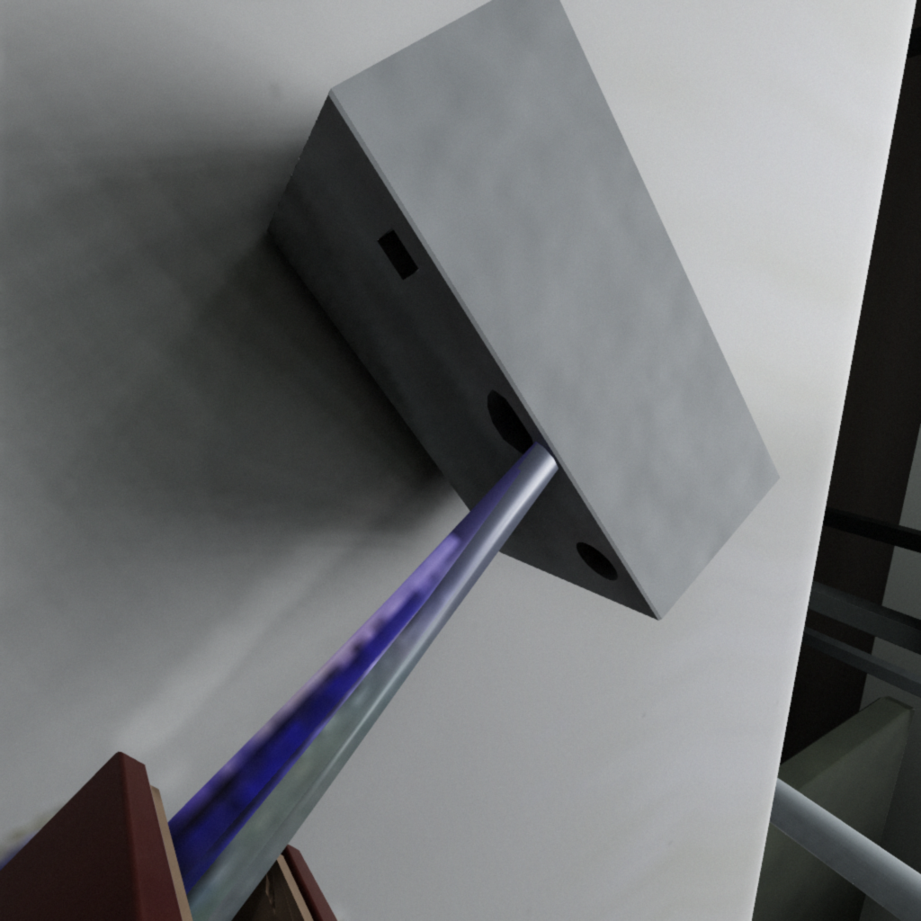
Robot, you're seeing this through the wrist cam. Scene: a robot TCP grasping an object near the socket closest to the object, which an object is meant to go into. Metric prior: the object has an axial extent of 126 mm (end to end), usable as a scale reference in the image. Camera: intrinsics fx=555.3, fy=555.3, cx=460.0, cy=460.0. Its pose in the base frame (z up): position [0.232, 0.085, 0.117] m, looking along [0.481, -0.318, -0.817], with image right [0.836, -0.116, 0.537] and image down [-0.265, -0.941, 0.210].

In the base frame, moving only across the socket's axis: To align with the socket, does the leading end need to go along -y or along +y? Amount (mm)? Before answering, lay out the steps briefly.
Move down in the image ≈ -7.0 mm, along [0.34, -0.75, 0.56]
Move farther from the camera ≈ 5.1 mm, along [0.23, -0.51, -0.83]
y: -7.0 × -0.75 + 5.1 × -0.51 = 2.6 mm
Answer: 2.6 mm +y

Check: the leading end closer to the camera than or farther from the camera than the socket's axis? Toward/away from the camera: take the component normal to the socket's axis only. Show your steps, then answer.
Leading end at (546, 456), socket at (508, 425)
Gap along the axis ≈ 1.2 mm
Pushed straight in, it lands at (552, 451)
Its miss has a component of 14.7 px closer to the camera
Scale that way ≈ 2.86 px/mm
Offset = 14.7 / 2.86 = 5.1 mm
Answer: Closer

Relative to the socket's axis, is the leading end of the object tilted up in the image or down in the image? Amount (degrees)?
5 degrees up

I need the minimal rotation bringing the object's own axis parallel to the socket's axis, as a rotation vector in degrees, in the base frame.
[1, -3, -5]

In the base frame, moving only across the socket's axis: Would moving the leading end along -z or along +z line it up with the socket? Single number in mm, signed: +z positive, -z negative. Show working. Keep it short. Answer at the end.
Move down in the image ≈ -7.0 mm, along [0.34, -0.75, 0.56]
Move farther from the camera ≈ 5.1 mm, along [0.23, -0.51, -0.83]
z: -7.0 × 0.56 + 5.1 × -0.83 = -8.2 mm
Answer: -8.2

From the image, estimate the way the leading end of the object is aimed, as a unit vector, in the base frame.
[0.87, 0.49, -0.05]

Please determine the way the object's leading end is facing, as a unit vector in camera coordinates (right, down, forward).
[0.64, -0.70, 0.31]

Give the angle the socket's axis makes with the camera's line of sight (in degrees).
66
